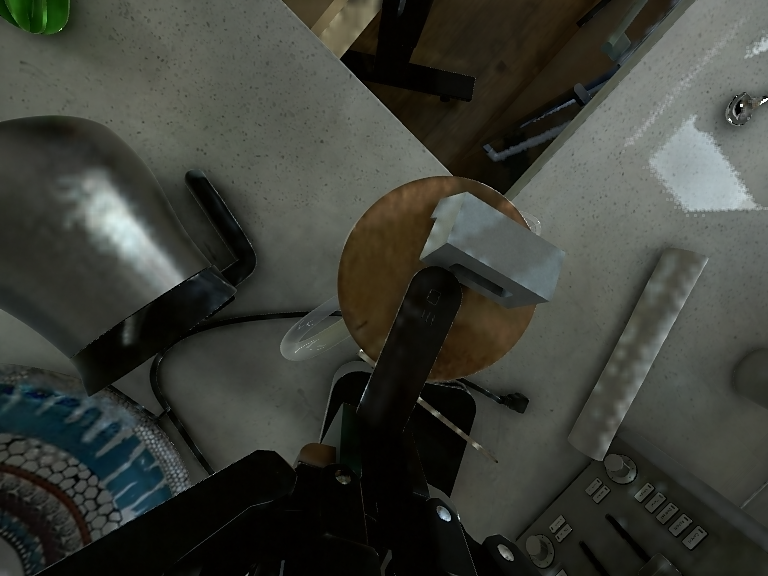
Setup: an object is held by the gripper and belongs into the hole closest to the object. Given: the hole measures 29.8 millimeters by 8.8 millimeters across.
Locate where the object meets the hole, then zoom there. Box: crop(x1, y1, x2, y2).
crop(310, 220, 590, 500)
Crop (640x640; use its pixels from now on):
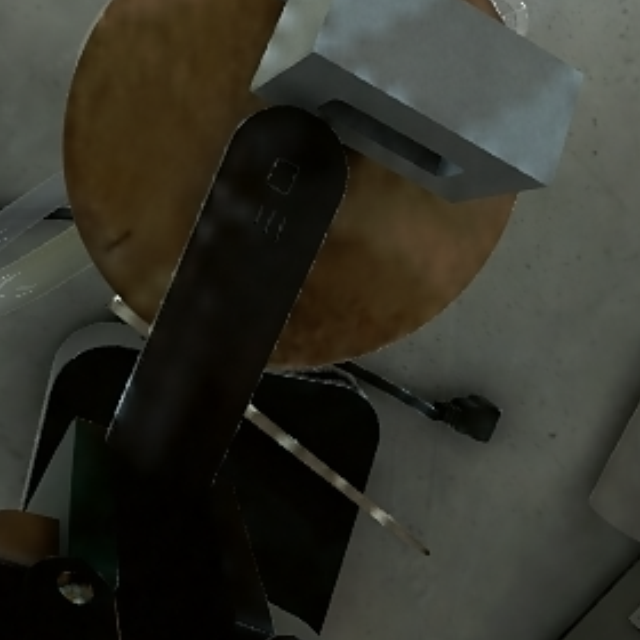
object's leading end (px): (311, 114)
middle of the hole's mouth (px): (390, 139)
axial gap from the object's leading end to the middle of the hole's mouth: 1.0 mm
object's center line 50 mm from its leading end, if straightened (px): (211, 362)
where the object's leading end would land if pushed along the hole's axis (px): (312, 110)
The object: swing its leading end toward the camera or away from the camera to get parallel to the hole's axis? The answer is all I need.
away
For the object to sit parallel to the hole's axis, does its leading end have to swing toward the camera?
no
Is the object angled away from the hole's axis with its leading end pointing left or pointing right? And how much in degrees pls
right, 2.0°
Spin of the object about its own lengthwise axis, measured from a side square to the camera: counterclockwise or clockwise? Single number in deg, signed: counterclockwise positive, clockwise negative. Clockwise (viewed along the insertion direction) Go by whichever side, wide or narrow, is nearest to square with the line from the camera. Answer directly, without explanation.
-19.7
